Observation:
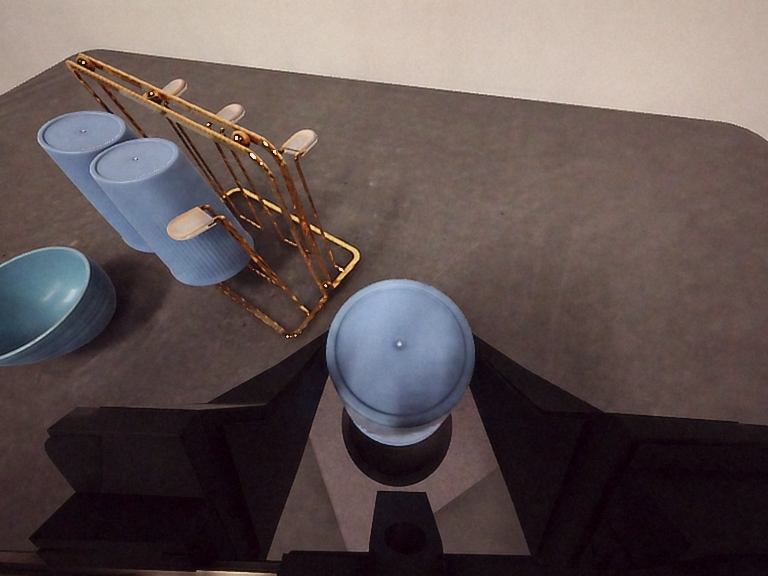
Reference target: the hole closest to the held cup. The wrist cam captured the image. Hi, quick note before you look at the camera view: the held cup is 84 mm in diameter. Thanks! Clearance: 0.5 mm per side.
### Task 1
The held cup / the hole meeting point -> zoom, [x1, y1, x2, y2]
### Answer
[230, 200, 570, 540]
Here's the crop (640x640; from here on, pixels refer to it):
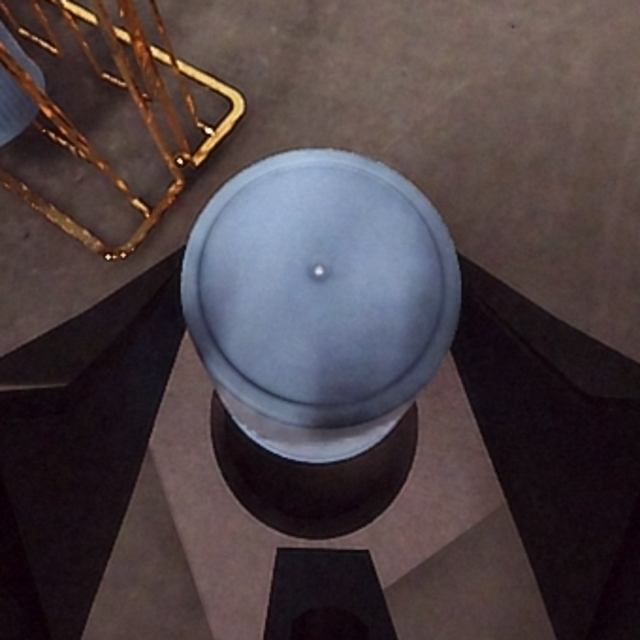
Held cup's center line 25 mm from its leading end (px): (314, 330)
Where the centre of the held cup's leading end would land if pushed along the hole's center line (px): (313, 345)
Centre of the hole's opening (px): (313, 410)
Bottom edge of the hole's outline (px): (316, 539)
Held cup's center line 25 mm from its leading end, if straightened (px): (315, 329)
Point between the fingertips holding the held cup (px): (317, 266)
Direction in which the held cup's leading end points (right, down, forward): [0.04, 0.45, 0.89]

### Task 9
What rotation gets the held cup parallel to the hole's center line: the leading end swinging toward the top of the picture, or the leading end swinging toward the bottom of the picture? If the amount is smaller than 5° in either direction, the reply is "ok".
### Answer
ok

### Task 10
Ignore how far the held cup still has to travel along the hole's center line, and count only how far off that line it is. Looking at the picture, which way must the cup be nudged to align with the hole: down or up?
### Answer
Down
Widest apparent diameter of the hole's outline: 235 px
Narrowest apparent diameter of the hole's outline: 207 px
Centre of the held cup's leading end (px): (314, 339)
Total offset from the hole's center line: 25.2 mm
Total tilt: 1°
